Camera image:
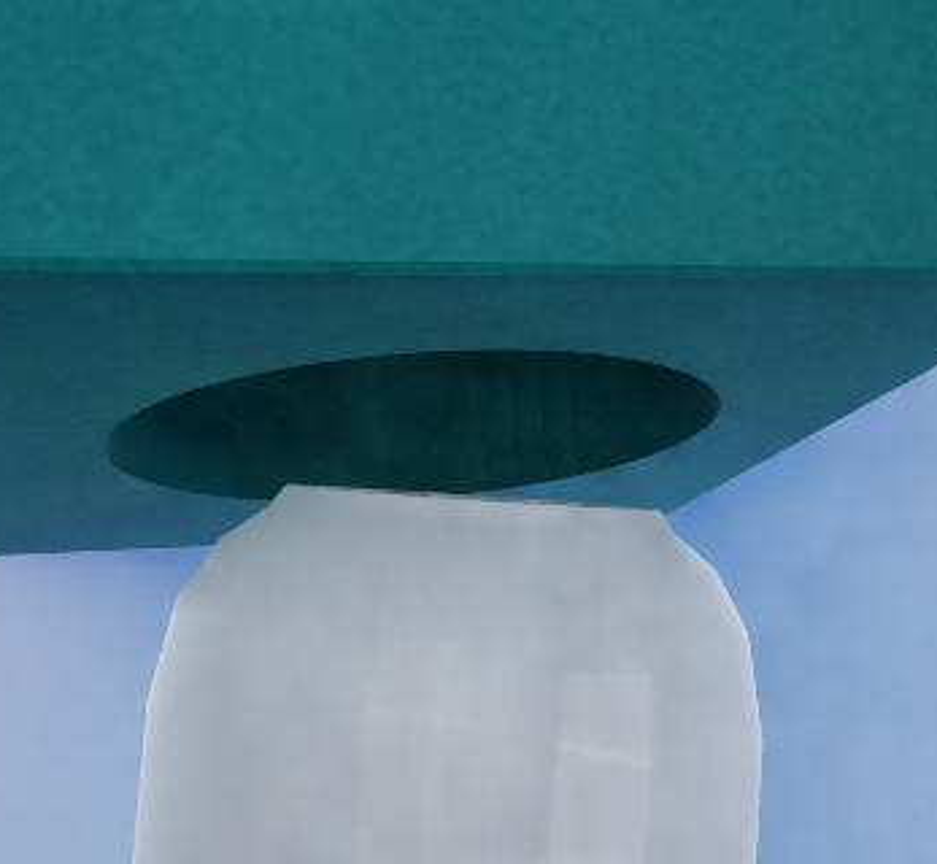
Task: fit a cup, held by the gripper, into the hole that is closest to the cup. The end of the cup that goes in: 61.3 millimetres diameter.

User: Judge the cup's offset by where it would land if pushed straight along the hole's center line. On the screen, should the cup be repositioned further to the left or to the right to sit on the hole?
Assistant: It should be repositioned further to the left.

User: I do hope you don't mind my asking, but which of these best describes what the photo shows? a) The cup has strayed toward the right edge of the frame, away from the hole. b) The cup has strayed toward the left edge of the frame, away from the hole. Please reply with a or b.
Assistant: a

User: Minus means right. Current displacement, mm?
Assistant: -5 mm

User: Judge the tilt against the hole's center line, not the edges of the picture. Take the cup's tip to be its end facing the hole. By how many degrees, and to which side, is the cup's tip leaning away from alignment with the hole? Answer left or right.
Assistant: 9 degrees, right

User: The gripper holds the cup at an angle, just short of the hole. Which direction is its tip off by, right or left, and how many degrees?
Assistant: Right, 9 degrees

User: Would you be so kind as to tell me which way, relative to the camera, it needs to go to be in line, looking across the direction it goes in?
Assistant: Away from the camera

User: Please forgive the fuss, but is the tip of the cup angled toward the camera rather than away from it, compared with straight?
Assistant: Yes

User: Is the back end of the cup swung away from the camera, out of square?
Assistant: Yes

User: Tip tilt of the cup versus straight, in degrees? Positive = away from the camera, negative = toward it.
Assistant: -12°
